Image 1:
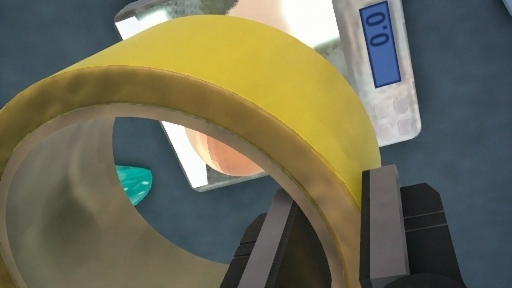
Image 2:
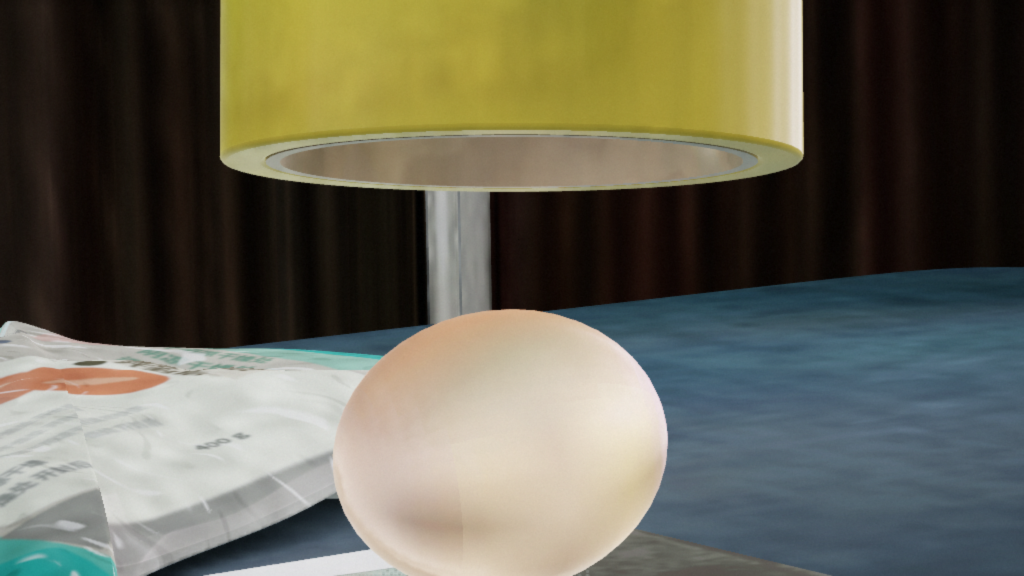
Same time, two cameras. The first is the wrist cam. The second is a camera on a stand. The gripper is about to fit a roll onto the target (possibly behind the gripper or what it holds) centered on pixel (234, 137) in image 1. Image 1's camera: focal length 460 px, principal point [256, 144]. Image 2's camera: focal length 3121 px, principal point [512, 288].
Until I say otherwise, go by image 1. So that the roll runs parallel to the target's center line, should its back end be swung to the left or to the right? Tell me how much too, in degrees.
Right, 10°
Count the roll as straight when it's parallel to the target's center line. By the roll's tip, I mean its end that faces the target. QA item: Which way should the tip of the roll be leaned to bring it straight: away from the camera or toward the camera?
The tip should be leaned 2° toward the camera.
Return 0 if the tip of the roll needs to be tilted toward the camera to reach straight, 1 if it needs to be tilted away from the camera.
0
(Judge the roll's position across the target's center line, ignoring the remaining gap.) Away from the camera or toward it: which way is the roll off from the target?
toward
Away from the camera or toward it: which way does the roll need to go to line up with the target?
away
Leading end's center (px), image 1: [223, 169]
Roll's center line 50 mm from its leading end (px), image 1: [162, 269]
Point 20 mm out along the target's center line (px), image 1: [228, 166]
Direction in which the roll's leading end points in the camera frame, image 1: [0.23, -0.43, 0.87]
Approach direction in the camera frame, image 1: [0.06, -0.51, 0.86]
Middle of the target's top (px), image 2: [502, 313]
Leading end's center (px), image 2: [511, 163]
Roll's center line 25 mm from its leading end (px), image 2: [511, 22]
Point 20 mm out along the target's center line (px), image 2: [498, 200]
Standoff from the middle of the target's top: 26.2 mm
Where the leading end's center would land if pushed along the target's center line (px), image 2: [516, 311]
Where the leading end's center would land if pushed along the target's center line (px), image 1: [231, 131]
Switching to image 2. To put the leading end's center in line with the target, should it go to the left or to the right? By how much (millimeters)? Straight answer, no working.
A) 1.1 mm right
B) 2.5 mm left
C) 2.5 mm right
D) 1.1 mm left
B
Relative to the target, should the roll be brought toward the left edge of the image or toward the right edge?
It should be brought toward the left edge.
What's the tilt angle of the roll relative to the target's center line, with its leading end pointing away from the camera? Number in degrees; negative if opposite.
-11
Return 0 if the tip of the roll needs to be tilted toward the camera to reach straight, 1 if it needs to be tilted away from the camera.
1
